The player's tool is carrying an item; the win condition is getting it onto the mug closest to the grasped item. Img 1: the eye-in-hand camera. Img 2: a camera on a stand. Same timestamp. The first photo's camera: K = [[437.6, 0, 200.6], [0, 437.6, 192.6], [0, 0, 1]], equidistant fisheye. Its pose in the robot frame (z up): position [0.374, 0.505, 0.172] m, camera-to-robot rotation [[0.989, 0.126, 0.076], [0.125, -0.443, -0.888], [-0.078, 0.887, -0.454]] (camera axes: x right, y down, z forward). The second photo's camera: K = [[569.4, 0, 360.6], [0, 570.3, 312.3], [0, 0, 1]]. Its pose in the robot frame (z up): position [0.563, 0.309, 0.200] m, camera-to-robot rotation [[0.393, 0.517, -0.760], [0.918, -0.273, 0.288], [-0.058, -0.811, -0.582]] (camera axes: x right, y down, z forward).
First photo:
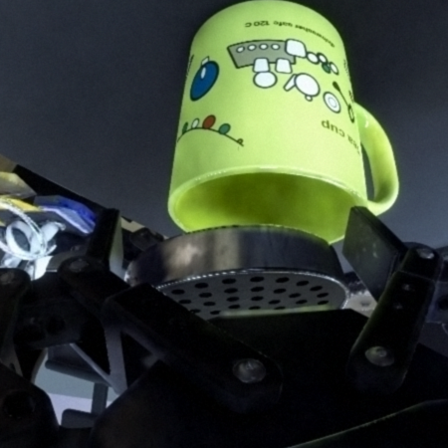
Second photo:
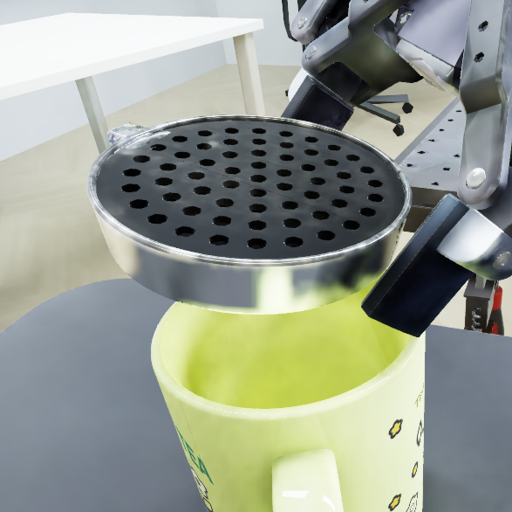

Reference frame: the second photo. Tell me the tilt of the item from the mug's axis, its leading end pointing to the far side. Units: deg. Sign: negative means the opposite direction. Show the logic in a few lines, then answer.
If it were straight, the item would be seen about 64° from end-on
It's seen about 59° from end-on
Its rear end leans 64 - 59 = 5° to the near side, so its leading end points to the far side
Answer: 5
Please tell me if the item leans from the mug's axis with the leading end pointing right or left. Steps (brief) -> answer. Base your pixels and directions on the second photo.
Leading end at [258, 227]
10 mm back along its center line: [258, 198]
If it were straight, that would be at [253, 197]
The difference has a component of 5.4 px right
At about 3.41 px/mm, that's 5.4 / 3.41 = 1.6 mm
Its rear end leans asin(1.6 / 10) = 9° that way, so its leading end points left
Answer: left
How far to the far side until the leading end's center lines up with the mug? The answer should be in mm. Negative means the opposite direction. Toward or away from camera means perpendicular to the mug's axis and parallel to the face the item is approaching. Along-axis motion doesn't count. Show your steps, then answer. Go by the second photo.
The second photo: leading end at [258, 227], mug at [289, 317]
The first photo: leading end at [232, 275], mug at [268, 219]
Let g be the gap along the axis, d the offset away from the second photo's camera, and s the offset to the right in the second photo
s ≈ -4.7 mm
In the second photo it looks 28.6 mm out along the axis: 0.82 g + 0.58 d + 0.01 s = 28.6
In the first photo it looks -14.1 mm across the axis (right is positive): -0.9 d + 0.44 s = -14.1
Solving: g = 25.5 mm, d = 13.4 mm
Answer: -13.4
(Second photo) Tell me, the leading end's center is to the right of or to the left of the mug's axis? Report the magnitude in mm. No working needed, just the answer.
4.7 mm left
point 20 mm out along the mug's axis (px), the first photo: [267, 264]
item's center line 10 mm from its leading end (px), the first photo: [234, 298]
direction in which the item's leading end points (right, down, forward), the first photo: [-0.06, -0.83, 0.56]
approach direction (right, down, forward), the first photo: [0.08, -0.89, 0.45]
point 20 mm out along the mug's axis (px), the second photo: [280, 262]
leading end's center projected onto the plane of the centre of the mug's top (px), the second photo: [271, 296]
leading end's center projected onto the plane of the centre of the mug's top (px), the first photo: [235, 217]
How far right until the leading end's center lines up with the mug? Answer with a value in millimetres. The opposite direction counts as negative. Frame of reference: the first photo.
14.2
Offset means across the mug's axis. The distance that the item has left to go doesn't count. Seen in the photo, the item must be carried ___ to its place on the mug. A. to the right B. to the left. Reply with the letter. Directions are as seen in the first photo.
A
